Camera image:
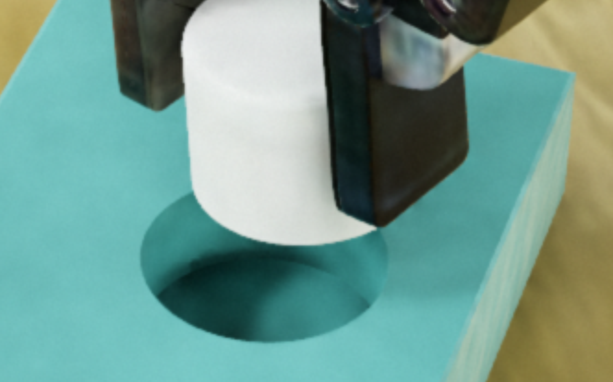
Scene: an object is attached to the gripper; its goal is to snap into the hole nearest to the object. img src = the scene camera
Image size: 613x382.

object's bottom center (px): (308, 171)

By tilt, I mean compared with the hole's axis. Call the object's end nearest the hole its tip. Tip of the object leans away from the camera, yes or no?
No

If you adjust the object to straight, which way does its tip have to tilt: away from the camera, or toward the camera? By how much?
Away from the camera, 2 degrees
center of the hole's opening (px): (264, 258)

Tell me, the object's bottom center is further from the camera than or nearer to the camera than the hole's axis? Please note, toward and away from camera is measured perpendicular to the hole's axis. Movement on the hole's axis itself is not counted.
further

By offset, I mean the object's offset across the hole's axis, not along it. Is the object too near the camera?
No
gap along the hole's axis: 0.0106 m
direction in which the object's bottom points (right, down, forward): [0.07, 0.80, 0.60]

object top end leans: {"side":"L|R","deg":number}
{"side":"L","deg":5}

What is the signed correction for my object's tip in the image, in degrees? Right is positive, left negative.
-5°
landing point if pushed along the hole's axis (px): (306, 226)
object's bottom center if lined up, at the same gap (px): (266, 203)
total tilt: 6°
